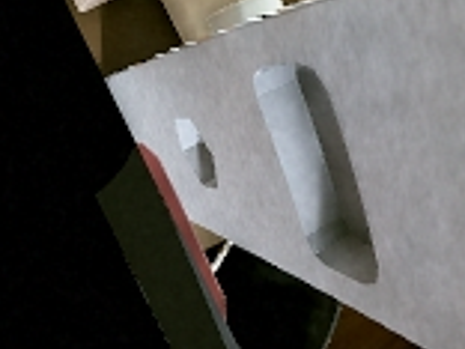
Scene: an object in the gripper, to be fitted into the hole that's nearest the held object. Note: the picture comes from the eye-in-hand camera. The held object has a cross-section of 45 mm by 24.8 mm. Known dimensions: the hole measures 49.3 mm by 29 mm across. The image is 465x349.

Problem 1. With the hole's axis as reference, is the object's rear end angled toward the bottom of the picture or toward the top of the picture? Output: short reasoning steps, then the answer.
Leading end at [184, 226]
10 mm back along its center line: [144, 248]
If it were straight, that would be at [144, 247]
The difference has a component of 1.3 px toward the bottom of the picture
At about 4.68 px/mm, that's 1.3 / 4.68 = 0.3 mm
Its rear end leans asin(0.3 / 10) = 2° that way, so its leading end points toward the top of the picture
Answer: Down
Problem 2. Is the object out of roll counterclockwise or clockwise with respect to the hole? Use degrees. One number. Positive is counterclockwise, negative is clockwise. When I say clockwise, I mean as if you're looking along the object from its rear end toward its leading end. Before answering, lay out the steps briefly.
Across its leading end, its midline runs from [143, 142] to [220, 305]
Matched to the hole, that would run from [145, 142] to [217, 302]
So it's rolled about 5° counterclockwise
Answer: 5
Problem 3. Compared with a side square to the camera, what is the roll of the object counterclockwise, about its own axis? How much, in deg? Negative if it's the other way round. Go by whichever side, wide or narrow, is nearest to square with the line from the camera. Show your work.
Across its leading end, its midline runs from [143, 142] to [220, 305]
Square to the camera, that would run from [140, 145] to [227, 308]
So it's rolled about 14° clockwise
Answer: -14
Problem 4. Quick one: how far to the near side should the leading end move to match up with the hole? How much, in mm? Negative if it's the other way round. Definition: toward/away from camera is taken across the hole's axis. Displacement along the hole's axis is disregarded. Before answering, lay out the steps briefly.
Leading end at [184, 226], hole at [316, 175]
Gap along the axis ≈ 28.6 mm
Pushed straight in, it lands at [290, 171]
Its miss has a component of 21.0 px to the far side
Scale that way ≈ 2.0 px/mm
Offset = 21.0 / 2.0 = 10.5 mm
Answer: 10.5
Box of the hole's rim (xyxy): [253, 62, 376, 284]
